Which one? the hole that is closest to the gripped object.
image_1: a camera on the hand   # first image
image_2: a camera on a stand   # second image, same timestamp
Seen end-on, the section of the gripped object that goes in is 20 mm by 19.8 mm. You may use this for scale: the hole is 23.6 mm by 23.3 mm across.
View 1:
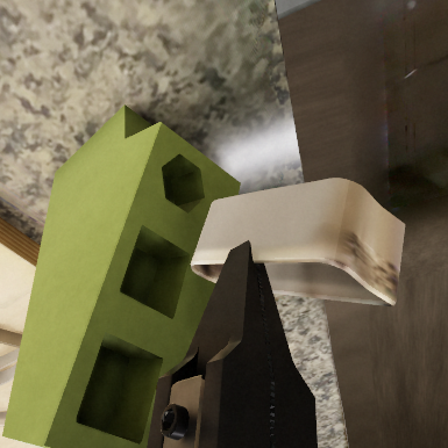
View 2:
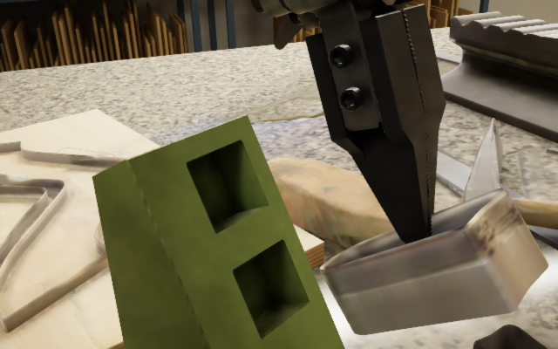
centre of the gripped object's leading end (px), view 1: x=209, y=244
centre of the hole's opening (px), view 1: x=157, y=271
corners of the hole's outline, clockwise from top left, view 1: x=141, y=224, x=190, y=254, x=173, y=319, x=119, y=291
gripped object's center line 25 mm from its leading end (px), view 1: x=269, y=243
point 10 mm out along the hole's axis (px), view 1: x=176, y=268
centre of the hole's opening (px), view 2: x=272, y=287
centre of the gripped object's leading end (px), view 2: x=342, y=291
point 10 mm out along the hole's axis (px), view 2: x=293, y=285
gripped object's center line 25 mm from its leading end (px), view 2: x=407, y=272
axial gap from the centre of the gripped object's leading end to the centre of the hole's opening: 0.0264 m
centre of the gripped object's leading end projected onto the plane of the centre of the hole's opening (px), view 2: x=283, y=295
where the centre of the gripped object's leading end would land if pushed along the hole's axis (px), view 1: x=155, y=255

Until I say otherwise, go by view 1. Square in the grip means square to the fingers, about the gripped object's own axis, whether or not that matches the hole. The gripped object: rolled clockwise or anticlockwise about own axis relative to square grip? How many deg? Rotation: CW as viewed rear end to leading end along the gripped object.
0.5 degrees clockwise

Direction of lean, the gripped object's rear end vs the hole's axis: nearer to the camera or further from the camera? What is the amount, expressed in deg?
5.5 degrees nearer

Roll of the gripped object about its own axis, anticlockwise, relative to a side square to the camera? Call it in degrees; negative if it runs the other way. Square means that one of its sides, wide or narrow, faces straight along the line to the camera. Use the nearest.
-25.5

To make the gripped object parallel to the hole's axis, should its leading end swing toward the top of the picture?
no

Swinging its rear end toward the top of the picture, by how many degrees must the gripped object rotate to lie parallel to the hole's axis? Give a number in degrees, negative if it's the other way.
6.9

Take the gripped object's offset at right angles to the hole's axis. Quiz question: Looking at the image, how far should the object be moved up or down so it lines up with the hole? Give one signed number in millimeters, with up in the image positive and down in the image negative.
-5.1 mm

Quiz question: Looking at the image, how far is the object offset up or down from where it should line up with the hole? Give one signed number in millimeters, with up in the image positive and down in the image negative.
+5.1 mm

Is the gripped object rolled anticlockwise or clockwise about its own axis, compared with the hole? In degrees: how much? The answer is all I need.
0.7 degrees anticlockwise

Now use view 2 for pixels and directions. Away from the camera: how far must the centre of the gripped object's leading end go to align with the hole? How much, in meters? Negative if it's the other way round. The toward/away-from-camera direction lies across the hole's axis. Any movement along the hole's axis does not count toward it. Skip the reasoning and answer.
-0.0042

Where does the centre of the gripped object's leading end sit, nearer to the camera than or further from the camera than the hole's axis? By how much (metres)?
0.0042 m further
